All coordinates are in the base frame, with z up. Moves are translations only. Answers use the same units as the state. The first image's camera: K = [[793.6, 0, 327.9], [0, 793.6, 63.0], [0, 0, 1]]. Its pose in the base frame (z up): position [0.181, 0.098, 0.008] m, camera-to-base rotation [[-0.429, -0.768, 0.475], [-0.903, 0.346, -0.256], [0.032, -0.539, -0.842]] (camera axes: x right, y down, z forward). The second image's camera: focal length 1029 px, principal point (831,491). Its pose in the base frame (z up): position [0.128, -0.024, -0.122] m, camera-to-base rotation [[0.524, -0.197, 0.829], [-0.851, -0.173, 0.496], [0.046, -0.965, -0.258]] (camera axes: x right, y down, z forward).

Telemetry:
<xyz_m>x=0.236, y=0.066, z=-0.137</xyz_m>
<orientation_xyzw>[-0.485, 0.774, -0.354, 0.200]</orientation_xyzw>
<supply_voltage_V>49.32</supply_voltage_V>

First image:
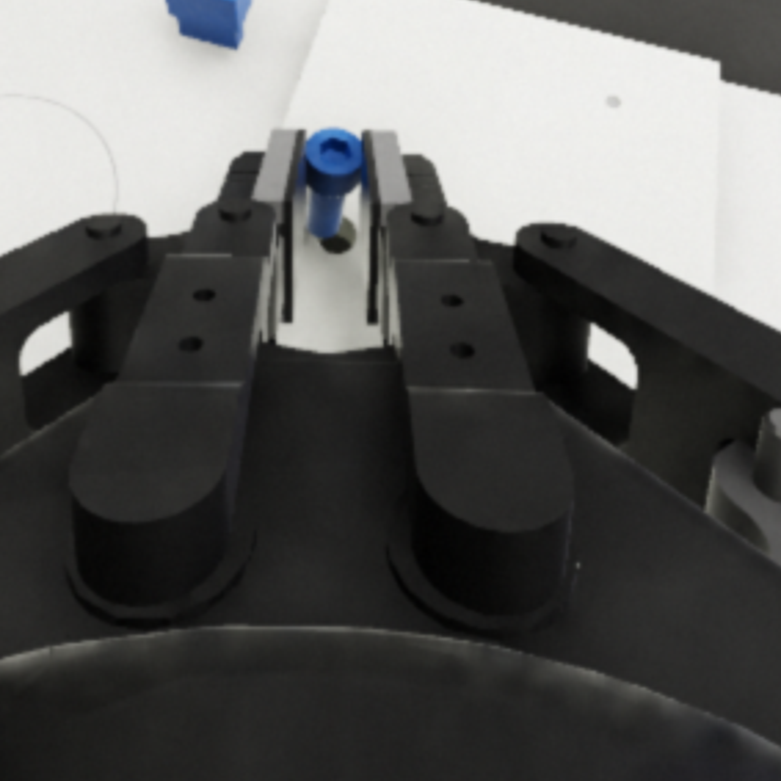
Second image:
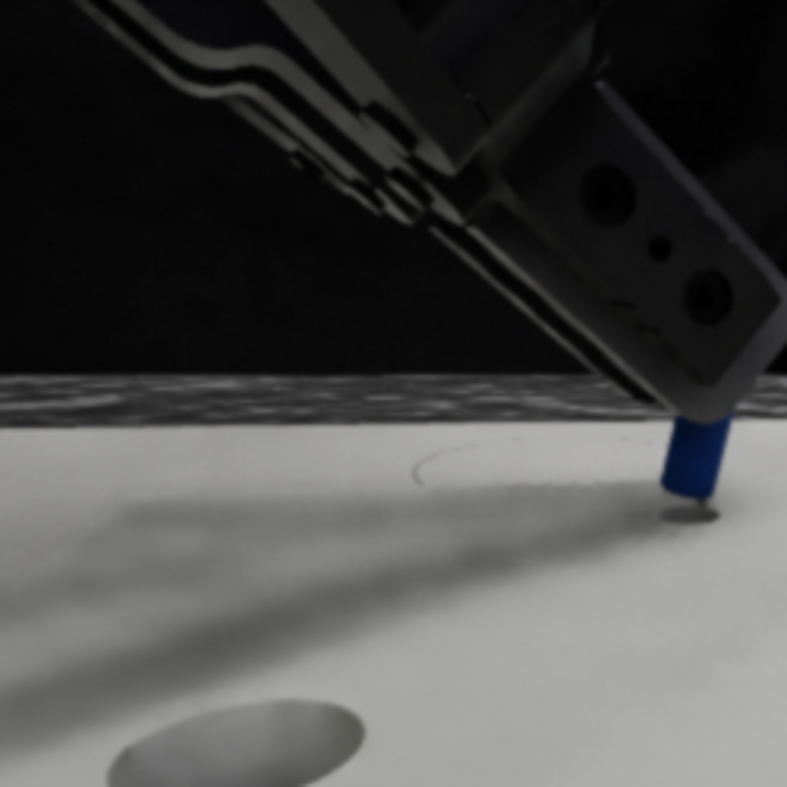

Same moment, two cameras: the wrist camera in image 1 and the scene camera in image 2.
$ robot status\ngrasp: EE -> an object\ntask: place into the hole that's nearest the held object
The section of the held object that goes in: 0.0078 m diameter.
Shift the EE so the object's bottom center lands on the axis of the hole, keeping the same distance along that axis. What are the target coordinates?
x=0.233, y=0.064, z=-0.137
